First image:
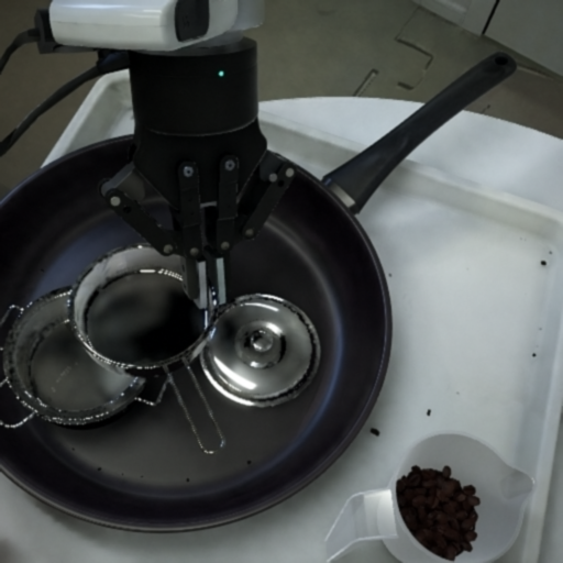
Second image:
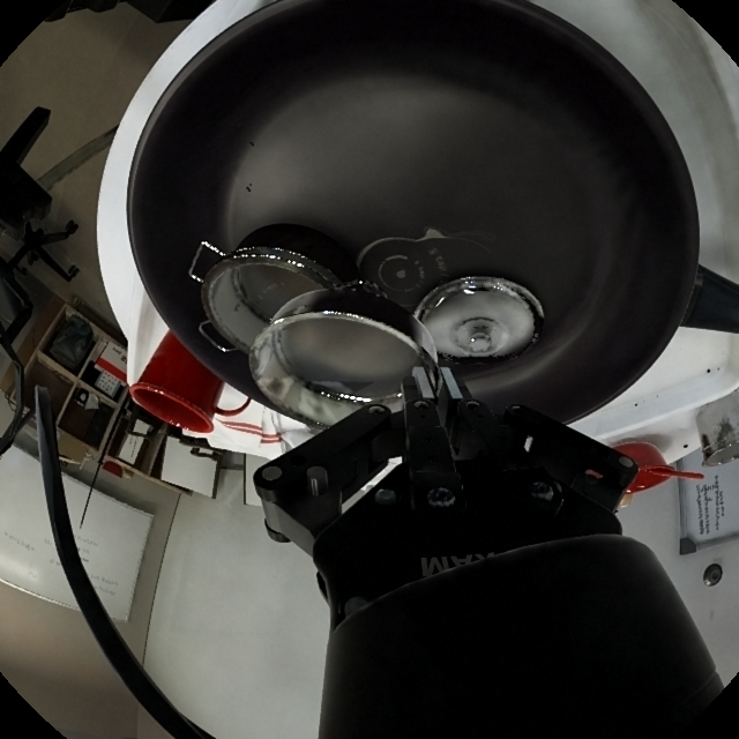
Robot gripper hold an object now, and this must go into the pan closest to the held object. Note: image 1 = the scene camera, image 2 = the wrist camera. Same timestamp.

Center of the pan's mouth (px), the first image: (174, 302)
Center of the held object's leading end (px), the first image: (146, 321)
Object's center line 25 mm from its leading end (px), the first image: (144, 301)
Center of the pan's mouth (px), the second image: (396, 336)
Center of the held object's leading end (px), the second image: (351, 352)
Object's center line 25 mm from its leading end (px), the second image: (342, 389)
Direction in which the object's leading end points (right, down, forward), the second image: [0.14, -0.77, 0.63]
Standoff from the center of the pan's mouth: 6.0 mm
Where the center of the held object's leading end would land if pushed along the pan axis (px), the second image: (353, 343)
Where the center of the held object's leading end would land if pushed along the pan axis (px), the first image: (147, 324)

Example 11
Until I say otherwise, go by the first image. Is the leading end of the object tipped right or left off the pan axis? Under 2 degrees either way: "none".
none

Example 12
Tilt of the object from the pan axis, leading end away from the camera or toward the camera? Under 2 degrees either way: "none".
Toward

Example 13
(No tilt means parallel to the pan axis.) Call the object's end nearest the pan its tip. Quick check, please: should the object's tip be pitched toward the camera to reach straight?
No

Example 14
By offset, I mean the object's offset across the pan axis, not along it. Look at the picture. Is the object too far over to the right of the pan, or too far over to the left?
left

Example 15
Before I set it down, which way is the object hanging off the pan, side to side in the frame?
Left

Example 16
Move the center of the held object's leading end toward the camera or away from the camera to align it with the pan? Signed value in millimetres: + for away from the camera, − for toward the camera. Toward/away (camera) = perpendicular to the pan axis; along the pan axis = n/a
+14.8

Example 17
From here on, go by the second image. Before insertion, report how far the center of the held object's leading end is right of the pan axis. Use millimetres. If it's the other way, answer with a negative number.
-21.5

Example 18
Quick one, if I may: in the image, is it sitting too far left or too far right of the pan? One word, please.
left
